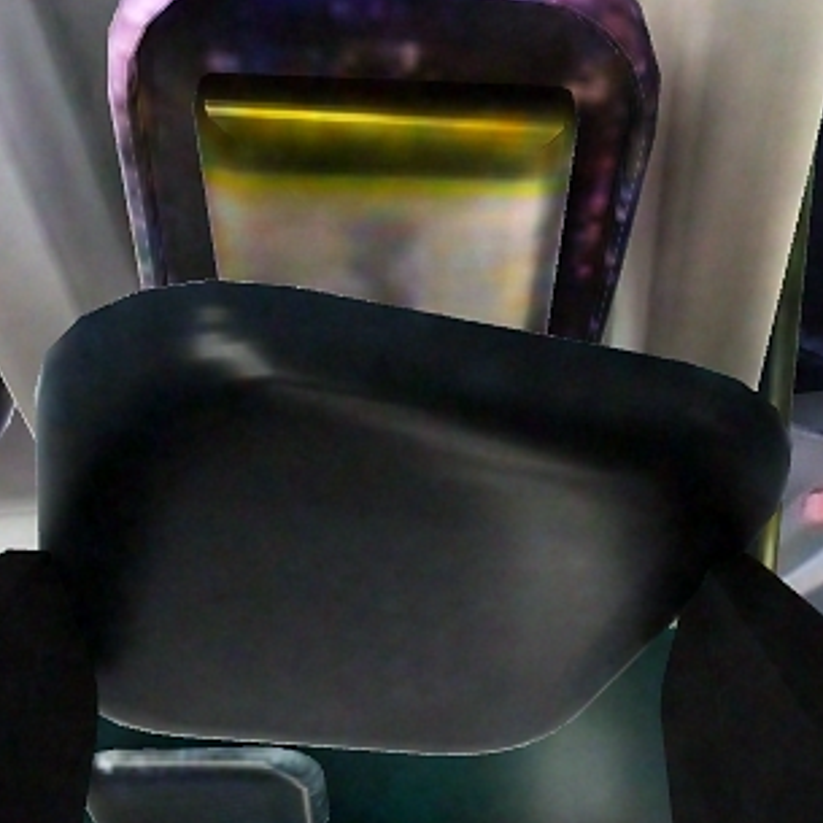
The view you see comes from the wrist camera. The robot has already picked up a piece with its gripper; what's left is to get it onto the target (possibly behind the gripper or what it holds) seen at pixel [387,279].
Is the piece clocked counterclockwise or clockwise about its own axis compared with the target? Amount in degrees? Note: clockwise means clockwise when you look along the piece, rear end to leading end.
14 degrees clockwise

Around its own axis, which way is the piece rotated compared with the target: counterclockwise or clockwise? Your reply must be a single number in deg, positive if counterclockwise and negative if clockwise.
-14

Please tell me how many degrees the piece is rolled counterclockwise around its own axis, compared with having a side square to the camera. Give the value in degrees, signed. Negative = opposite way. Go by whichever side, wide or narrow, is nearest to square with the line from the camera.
-13

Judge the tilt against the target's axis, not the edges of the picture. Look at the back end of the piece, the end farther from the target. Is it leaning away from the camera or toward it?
Away

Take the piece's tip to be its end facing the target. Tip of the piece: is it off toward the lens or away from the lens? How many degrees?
Toward the lens, 6°

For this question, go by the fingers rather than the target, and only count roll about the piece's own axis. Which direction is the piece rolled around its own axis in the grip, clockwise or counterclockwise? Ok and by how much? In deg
14 degrees clockwise

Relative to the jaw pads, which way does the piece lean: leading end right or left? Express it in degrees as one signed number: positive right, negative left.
0

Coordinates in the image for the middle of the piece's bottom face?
[378, 571]

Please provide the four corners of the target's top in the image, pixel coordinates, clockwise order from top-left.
[185, 101], [583, 118], [538, 412], [232, 407]

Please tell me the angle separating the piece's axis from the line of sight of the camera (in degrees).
61

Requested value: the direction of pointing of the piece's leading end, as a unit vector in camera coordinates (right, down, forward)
[-0.04, -0.81, 0.58]

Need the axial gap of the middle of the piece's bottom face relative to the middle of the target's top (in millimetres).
27.7

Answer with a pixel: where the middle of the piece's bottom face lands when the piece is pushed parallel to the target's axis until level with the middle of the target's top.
[387, 279]

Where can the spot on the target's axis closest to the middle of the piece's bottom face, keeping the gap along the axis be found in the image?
[378, 570]
